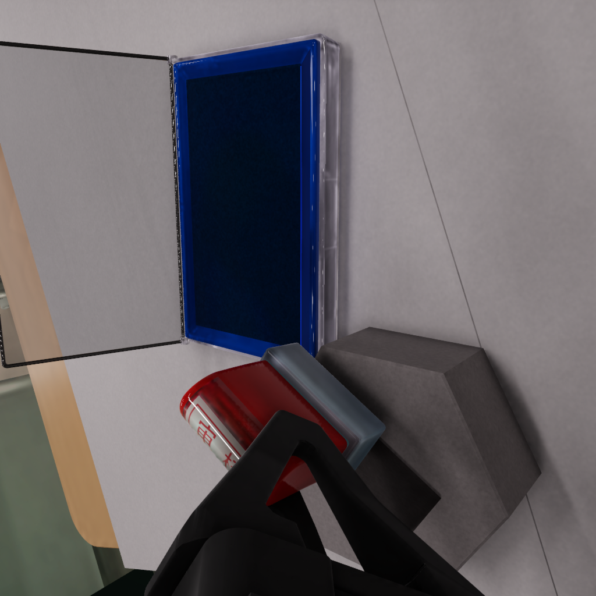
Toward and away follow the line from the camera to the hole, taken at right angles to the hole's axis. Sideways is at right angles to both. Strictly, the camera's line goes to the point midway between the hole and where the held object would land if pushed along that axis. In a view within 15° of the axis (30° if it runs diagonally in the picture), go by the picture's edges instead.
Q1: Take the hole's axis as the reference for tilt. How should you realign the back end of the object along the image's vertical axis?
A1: Tilt it down
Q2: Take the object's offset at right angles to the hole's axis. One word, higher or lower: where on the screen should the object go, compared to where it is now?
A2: lower
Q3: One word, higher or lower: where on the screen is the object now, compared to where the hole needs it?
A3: higher
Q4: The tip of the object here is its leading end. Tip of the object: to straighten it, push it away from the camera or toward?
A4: Toward
